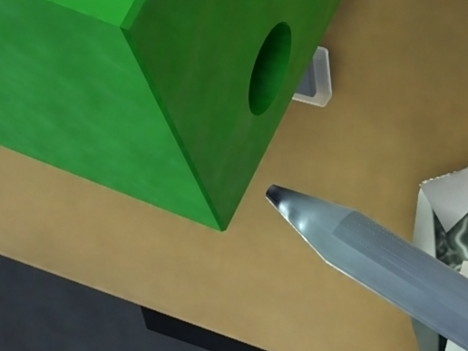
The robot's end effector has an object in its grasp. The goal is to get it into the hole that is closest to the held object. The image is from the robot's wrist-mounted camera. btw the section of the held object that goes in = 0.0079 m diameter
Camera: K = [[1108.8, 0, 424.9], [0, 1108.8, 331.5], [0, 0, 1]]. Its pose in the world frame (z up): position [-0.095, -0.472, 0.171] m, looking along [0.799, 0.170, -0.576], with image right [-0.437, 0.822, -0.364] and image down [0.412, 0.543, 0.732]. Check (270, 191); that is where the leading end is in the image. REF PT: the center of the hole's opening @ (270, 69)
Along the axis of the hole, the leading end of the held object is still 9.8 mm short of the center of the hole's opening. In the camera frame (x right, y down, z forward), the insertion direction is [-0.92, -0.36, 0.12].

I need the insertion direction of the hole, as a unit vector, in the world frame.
[0.35, -0.94, 0.00]
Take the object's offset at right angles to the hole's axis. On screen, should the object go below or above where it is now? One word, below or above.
above
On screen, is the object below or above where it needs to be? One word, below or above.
below
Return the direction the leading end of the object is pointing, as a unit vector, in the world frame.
[0.35, -0.91, -0.23]
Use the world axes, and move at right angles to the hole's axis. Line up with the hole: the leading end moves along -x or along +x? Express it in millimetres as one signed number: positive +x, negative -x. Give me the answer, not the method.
-0.7
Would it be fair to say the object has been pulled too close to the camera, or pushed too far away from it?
pulled
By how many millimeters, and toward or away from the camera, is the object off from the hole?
13.0 mm toward the camera.
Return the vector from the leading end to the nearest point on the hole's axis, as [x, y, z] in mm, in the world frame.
[-0.7, -0.3, -20.1]
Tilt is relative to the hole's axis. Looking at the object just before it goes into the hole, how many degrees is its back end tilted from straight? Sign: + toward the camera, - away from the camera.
+9.2°
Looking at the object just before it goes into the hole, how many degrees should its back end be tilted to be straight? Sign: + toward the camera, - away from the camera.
-9.2°
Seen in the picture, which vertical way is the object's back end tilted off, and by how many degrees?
Down, 9.3°
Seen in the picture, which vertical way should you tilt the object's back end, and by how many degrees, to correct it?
Up, 9.3°
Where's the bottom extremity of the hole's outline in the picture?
(254, 116)
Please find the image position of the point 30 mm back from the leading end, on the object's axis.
(460, 308)
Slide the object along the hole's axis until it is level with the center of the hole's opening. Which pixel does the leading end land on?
(202, 165)
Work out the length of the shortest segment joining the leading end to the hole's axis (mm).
20.1 mm
